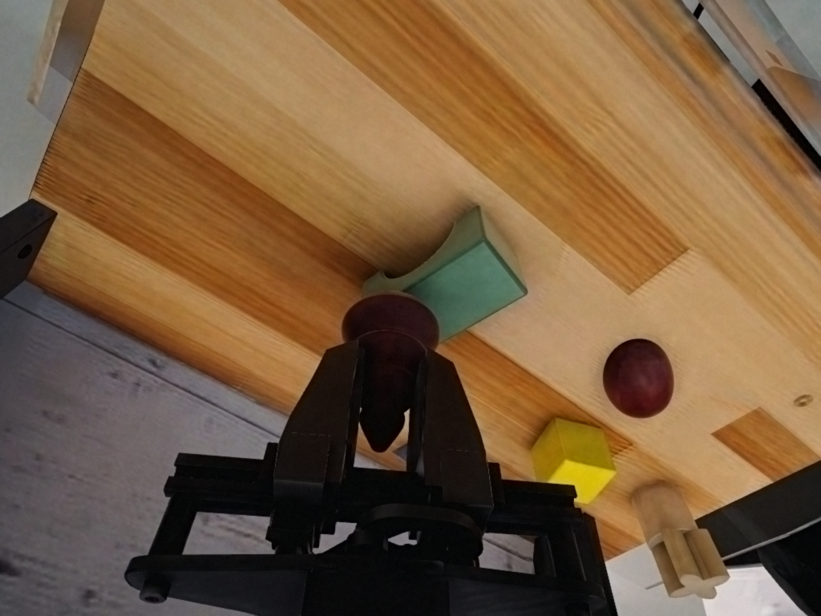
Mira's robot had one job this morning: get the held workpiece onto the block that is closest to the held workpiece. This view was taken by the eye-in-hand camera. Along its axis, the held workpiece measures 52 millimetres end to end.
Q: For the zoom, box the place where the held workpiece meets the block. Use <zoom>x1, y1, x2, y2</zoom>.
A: <zoom>210, 110, 630, 530</zoom>
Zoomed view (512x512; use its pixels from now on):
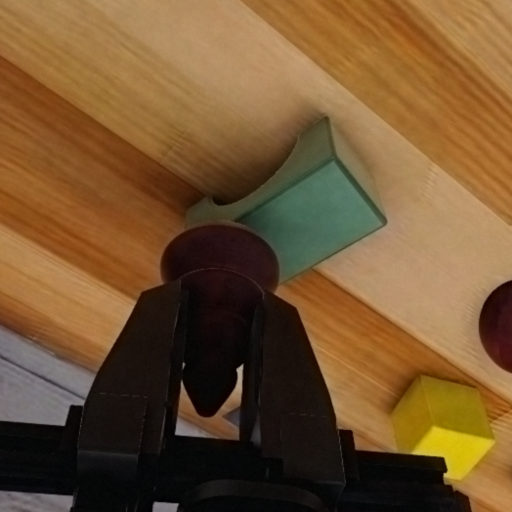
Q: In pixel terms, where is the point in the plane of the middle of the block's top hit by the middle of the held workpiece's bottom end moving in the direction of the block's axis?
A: [224, 232]
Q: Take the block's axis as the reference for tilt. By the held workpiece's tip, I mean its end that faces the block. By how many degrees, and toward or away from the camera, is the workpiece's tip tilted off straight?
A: 7.1 degrees, toward the camera.
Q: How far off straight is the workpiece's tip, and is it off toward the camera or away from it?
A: 7.1°, toward the camera
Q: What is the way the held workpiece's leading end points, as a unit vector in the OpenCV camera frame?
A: [0.04, -0.68, 0.73]
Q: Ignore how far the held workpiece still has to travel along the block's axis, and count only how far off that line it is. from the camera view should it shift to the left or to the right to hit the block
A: to the right
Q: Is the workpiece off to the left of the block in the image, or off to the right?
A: It's off to the left.
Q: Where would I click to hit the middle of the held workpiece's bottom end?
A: [221, 256]
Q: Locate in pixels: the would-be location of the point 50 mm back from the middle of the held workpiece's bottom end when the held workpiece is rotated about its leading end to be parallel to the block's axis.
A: [208, 391]
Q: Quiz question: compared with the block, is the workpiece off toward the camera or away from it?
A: Toward it
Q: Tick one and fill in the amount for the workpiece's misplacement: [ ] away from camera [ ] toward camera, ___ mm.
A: Toward camera, 3.0 mm
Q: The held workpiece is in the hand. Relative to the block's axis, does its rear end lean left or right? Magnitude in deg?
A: Left, 0.5°
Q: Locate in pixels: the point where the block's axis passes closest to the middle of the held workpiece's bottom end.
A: [280, 267]
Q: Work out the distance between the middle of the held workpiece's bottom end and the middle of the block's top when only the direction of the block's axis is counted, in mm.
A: 12.5 mm
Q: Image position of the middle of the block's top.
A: [279, 242]
